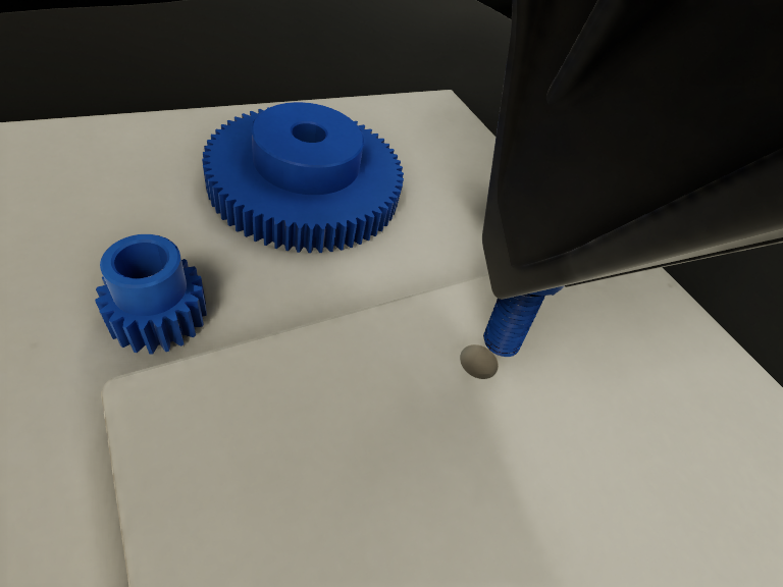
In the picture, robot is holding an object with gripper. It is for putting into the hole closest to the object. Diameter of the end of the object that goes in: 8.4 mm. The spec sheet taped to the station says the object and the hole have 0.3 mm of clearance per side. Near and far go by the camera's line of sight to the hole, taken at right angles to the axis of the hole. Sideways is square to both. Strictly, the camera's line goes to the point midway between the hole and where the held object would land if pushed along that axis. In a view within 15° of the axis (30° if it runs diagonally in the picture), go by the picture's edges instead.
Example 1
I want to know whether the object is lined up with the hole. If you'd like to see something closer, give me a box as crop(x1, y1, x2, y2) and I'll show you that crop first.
crop(430, 260, 590, 420)
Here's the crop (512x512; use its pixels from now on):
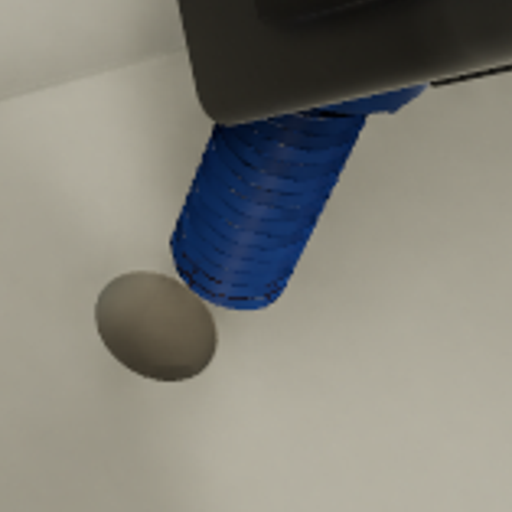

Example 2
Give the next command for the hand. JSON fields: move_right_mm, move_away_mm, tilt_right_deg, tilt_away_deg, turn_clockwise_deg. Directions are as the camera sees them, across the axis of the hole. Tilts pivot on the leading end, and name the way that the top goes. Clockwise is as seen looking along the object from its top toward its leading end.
{"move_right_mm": -1.8, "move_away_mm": -1.2, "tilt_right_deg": 7, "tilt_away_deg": -4, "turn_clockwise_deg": 0}
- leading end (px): (227, 263)
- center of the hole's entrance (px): (156, 324)
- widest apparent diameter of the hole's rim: 128 px
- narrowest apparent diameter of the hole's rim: 98 px
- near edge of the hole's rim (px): (128, 366)
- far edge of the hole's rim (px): (183, 283)
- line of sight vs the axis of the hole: 37°
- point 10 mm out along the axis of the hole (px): (205, 248)
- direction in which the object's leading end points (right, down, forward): [-0.11, 0.72, 0.68]
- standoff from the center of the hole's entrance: 8.5 mm
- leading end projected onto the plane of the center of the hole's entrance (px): (185, 326)
